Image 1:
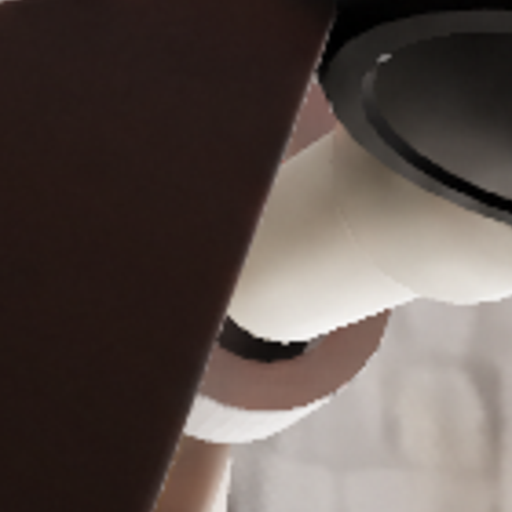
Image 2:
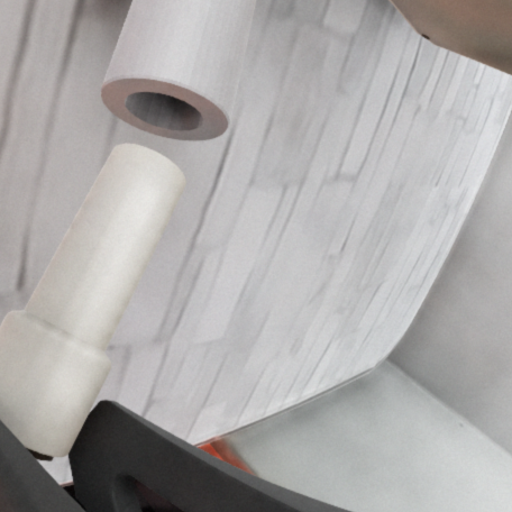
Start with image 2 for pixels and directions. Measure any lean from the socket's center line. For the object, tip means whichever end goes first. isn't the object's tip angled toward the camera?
no

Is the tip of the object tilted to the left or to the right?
The tip is tilted to the right.

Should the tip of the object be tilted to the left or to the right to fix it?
The tip should be tilted to the left.
